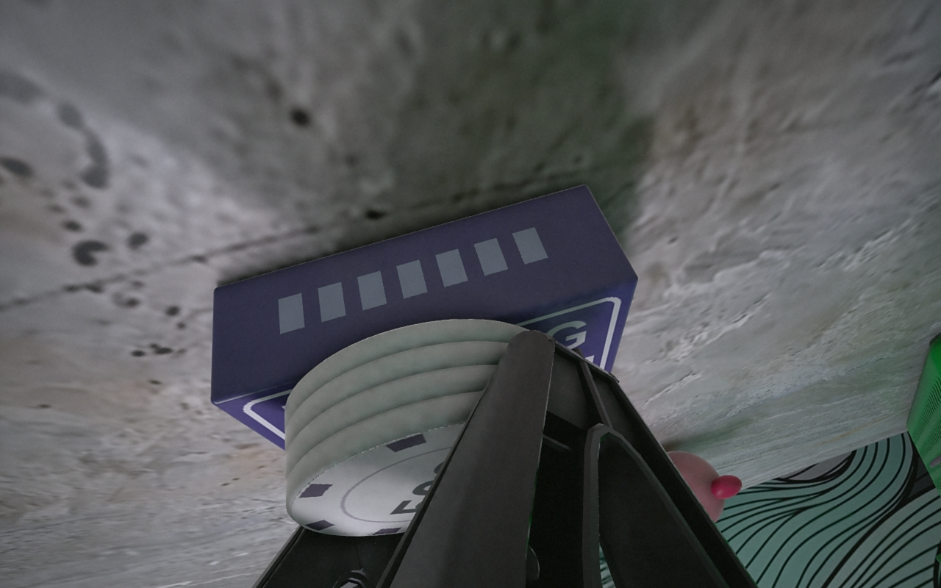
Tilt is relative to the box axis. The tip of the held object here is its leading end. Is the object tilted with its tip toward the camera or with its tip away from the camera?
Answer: It's tilted 3.3° with its tip away from the camera.
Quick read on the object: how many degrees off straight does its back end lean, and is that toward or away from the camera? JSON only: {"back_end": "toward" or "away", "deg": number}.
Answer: {"back_end": "toward", "deg": 3.3}
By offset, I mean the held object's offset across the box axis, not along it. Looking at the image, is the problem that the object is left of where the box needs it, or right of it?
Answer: It's left of it.
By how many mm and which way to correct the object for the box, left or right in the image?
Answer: 5 mm right
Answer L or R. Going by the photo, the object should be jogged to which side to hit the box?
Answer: R
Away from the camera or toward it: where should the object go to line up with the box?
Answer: Away from it
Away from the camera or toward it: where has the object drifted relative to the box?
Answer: Toward it
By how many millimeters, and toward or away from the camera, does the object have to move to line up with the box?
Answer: 34 mm away from the camera.
